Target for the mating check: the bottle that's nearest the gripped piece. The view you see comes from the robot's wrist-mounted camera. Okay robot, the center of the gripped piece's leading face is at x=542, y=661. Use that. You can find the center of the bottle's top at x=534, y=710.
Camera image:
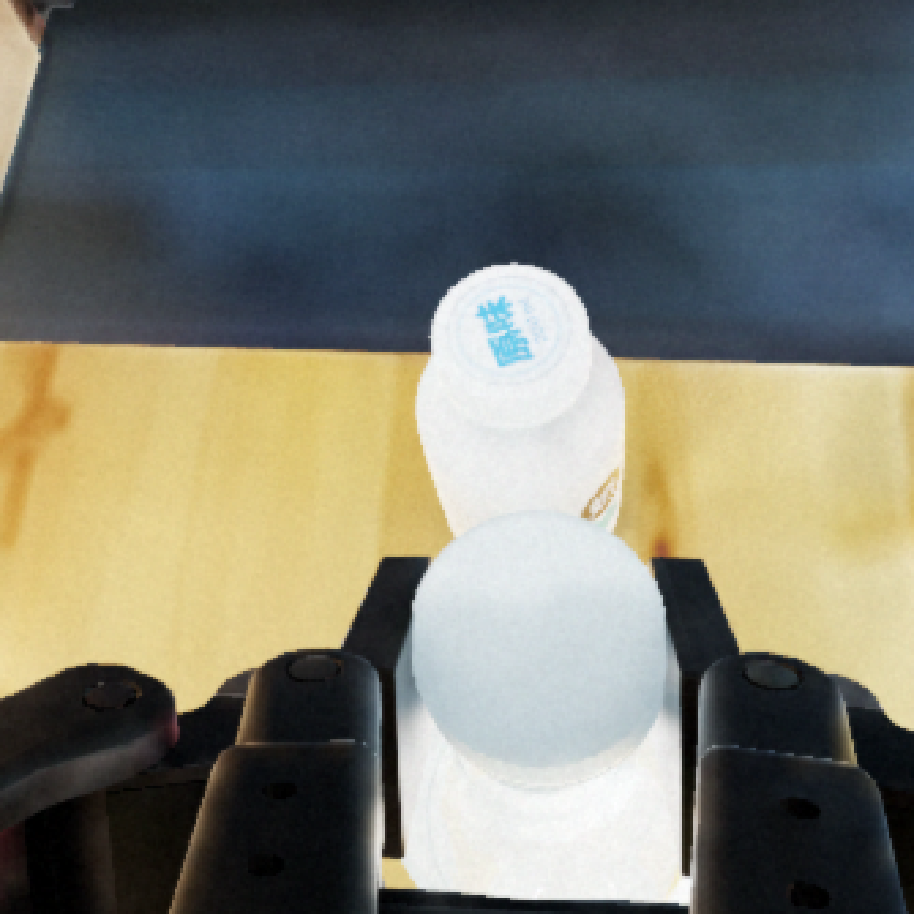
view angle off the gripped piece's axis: 14°
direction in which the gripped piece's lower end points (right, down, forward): [0.16, 0.45, 0.88]
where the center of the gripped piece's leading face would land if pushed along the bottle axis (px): x=550, y=705
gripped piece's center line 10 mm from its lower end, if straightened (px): x=538, y=641

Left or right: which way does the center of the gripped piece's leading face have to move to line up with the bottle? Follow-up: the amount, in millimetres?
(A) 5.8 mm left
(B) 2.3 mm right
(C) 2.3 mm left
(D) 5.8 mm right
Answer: C

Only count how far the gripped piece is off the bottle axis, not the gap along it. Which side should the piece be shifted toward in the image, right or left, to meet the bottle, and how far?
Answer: Left, 2.3 mm

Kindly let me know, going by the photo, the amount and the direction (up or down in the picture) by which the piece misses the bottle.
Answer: Up, 0.6 mm
